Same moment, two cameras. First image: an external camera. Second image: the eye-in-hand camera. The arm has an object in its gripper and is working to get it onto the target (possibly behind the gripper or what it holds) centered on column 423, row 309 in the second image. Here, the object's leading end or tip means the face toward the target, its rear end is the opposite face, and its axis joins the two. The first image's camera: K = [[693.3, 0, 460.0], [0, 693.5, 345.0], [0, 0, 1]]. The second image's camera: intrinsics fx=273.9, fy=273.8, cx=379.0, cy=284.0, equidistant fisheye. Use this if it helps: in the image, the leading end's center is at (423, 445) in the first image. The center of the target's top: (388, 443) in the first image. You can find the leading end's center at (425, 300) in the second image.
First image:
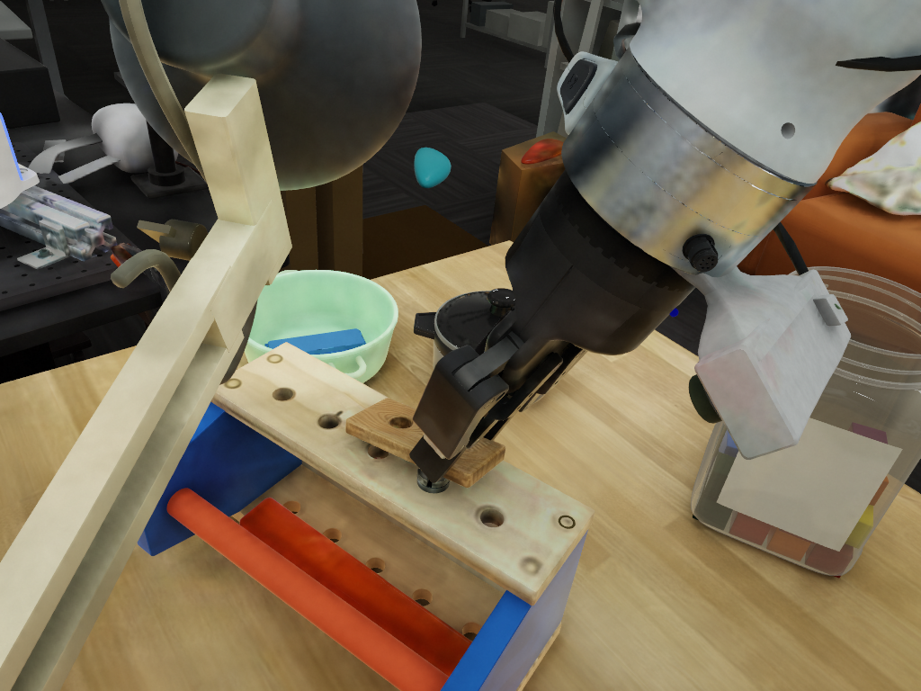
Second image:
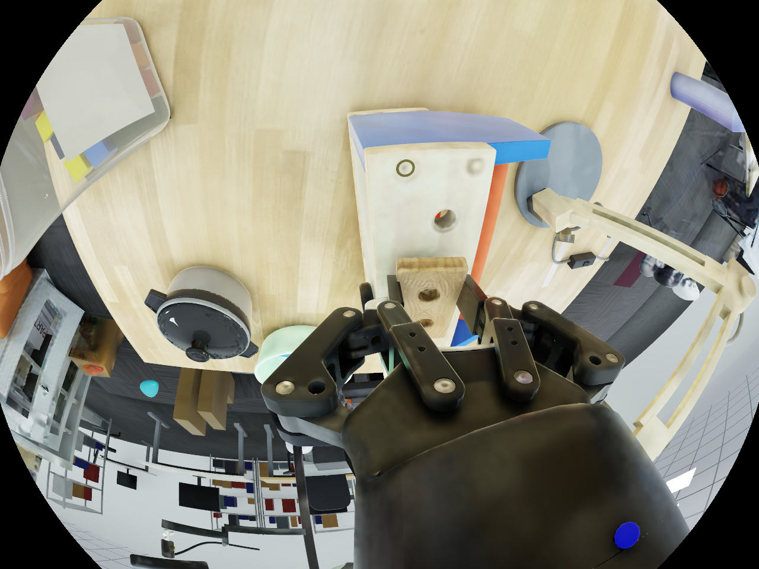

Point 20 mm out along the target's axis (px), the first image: (389, 418)
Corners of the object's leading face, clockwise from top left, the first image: (343, 432), (386, 409), (505, 459), (468, 489)
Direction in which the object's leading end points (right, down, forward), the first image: [-0.09, 0.92, 0.38]
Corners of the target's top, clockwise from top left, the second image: (365, 154), (498, 148), (443, 368), (384, 381)
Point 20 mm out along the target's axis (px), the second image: (430, 329)
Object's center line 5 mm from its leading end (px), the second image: (425, 306)
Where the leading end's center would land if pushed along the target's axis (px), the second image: (421, 289)
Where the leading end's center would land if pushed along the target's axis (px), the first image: (422, 458)
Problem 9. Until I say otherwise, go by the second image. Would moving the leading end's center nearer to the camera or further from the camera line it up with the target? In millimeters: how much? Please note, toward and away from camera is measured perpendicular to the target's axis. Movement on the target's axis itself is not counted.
Further, 23.5 mm
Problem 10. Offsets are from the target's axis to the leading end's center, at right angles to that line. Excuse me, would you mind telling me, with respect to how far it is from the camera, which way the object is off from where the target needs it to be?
Too near the camera
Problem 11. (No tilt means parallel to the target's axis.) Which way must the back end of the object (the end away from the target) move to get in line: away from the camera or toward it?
Toward it
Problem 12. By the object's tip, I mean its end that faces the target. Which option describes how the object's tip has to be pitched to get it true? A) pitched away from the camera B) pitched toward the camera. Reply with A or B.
A
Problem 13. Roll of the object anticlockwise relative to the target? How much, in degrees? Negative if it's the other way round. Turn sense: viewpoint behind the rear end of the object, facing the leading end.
0
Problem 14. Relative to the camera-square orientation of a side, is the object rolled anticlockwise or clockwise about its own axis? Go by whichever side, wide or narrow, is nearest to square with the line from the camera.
Clockwise
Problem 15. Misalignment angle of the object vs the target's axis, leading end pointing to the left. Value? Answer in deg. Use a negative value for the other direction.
-12
